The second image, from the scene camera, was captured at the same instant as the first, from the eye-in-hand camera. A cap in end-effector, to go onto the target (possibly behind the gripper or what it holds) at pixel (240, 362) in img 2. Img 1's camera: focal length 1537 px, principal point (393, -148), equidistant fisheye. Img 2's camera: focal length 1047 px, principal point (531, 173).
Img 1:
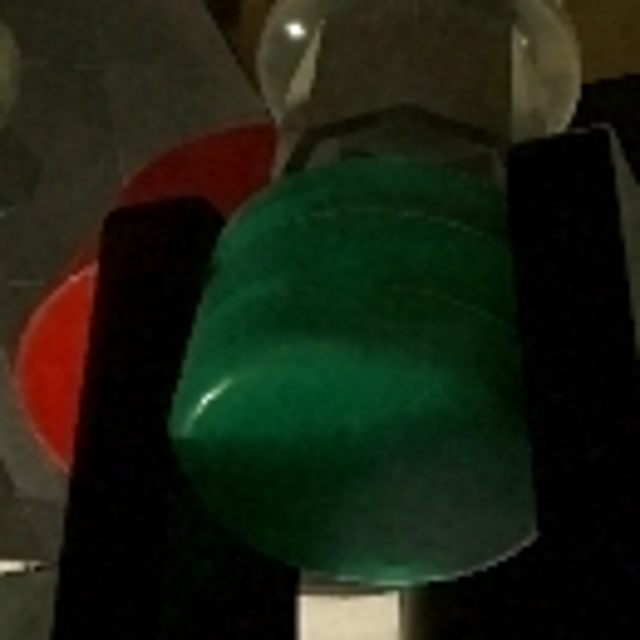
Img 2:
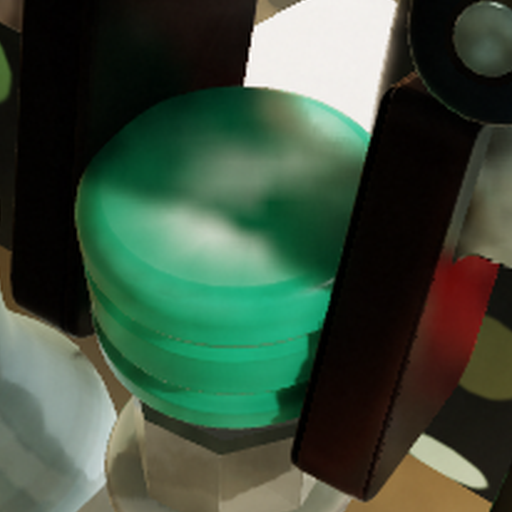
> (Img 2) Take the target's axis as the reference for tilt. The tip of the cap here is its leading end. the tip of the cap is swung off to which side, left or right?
right
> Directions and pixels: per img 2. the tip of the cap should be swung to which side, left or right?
left
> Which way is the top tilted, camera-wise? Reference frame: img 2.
Toward the camera.
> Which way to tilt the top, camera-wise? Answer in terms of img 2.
Away from the camera.
